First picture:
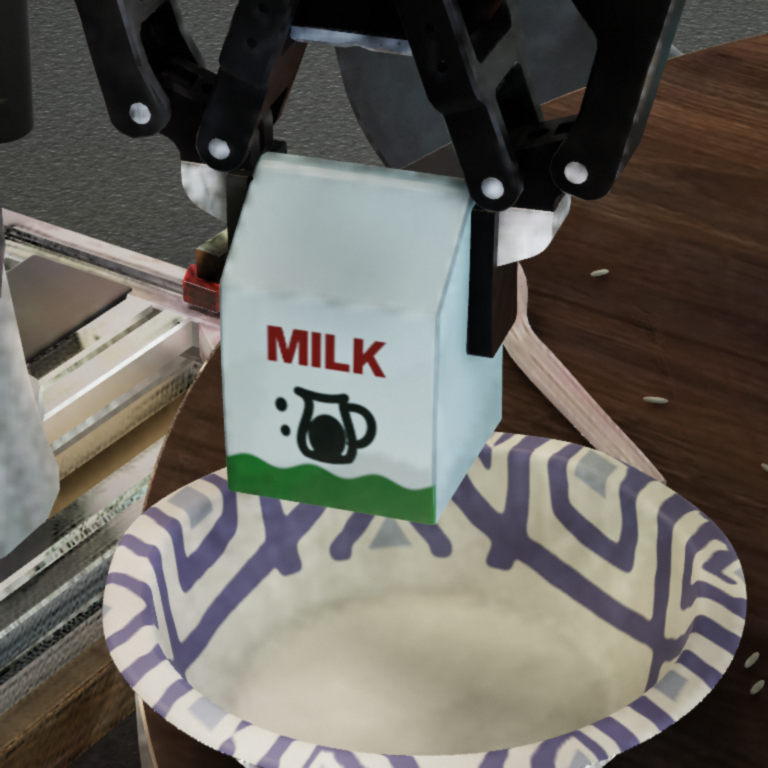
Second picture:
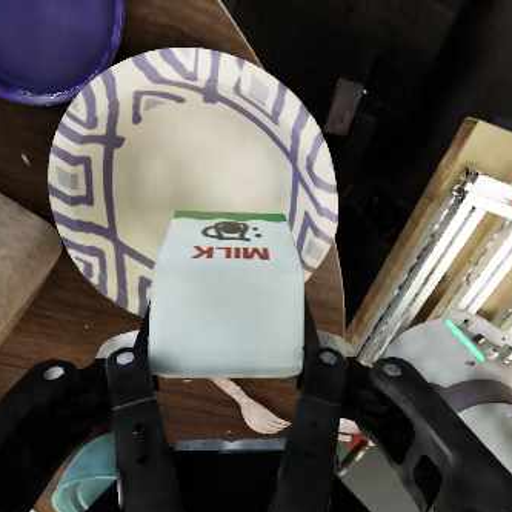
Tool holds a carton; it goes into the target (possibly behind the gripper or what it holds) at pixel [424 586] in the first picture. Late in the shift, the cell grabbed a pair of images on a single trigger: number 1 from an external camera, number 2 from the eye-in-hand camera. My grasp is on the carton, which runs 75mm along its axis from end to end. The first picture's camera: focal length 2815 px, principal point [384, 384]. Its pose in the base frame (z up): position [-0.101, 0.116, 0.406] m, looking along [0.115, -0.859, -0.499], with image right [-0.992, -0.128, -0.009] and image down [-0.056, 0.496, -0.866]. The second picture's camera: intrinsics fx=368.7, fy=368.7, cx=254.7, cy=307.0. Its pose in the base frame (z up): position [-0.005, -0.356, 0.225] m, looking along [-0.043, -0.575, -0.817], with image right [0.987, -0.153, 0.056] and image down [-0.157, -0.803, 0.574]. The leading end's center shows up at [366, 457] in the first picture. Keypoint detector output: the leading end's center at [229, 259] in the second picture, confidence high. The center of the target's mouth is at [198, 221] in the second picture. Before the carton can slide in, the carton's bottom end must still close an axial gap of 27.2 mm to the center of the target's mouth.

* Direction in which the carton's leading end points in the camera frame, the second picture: [-0.05, -0.58, 0.81]
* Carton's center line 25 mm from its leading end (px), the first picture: [365, 364]
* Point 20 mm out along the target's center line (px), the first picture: [424, 514]

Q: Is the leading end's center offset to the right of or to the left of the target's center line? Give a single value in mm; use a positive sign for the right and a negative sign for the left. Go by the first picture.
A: -13.3

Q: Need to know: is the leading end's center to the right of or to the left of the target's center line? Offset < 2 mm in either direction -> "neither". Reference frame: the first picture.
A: Left
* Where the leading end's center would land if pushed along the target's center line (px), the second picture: [229, 236]
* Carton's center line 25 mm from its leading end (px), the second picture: [229, 286]
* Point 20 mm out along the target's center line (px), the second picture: [195, 236]

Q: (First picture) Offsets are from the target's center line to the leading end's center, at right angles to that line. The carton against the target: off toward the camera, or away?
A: away

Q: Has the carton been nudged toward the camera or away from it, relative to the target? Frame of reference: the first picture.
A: Away from it
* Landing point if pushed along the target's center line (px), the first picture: [368, 554]

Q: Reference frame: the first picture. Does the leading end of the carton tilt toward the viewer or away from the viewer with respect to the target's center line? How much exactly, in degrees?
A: 0°

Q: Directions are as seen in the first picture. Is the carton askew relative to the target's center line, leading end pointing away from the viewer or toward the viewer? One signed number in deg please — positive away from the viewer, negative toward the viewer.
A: 0

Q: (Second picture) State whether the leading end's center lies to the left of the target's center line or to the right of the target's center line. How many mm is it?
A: 17.8 mm right
